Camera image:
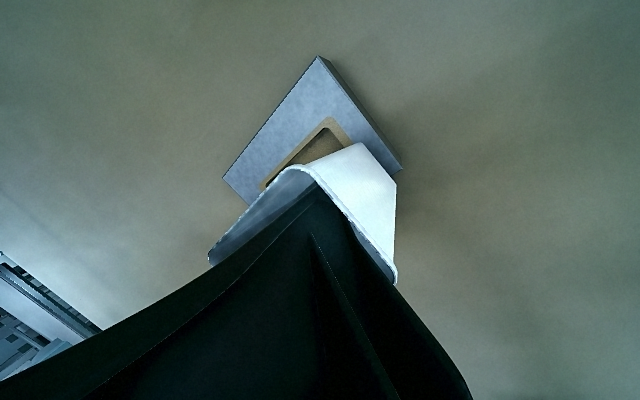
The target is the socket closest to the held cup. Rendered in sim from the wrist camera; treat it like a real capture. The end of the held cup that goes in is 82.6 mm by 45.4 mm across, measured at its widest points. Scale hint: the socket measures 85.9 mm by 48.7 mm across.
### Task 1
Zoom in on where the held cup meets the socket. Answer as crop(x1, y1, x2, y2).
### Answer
crop(230, 10, 500, 280)
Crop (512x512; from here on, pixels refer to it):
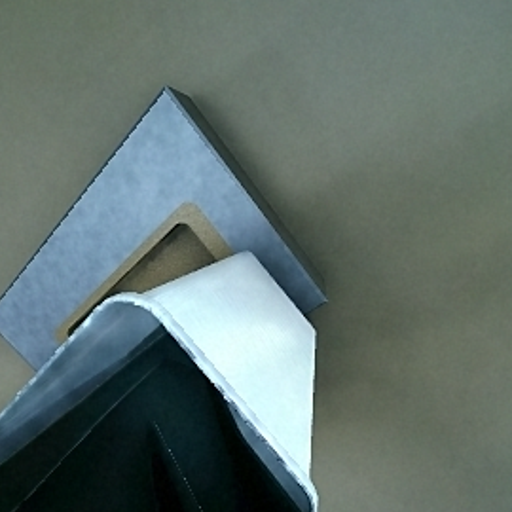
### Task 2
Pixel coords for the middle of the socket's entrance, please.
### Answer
(150, 324)
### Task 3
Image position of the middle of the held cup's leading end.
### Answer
(208, 347)
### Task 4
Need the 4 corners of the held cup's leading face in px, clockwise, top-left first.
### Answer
(122, 358), (247, 246), (319, 334), (179, 423)
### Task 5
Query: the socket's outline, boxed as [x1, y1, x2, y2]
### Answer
[64, 217, 258, 401]
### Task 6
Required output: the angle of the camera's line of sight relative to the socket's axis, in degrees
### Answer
31°
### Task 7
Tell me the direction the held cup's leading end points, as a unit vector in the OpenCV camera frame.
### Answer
[0.39, -0.39, 0.84]
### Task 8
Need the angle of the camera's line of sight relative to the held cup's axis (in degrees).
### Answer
28°
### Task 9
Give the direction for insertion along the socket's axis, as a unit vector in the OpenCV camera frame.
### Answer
[0.30, -0.47, 0.83]
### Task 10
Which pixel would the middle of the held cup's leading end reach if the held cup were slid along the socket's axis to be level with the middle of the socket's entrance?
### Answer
(209, 345)
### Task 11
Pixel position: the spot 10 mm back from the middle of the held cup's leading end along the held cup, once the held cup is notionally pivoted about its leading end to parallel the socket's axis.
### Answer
(203, 358)
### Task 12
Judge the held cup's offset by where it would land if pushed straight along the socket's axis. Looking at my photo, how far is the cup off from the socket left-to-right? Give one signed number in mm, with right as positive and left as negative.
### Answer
+28.3 mm
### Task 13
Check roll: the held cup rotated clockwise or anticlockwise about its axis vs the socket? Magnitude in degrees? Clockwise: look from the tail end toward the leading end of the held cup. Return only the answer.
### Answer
anticlockwise, 3°
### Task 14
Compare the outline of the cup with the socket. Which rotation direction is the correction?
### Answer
Clockwise
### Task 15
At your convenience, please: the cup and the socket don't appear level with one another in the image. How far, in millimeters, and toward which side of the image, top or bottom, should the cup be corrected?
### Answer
Toward the top, 6.7 mm
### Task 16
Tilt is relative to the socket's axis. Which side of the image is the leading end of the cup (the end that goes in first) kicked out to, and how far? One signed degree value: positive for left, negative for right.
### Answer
-5°
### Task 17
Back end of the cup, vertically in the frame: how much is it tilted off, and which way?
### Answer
4°, up
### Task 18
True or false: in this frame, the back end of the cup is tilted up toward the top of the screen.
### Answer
True
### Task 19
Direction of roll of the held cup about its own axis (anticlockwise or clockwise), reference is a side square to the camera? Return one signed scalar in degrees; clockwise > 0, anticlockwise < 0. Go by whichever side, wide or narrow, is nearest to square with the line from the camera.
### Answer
12
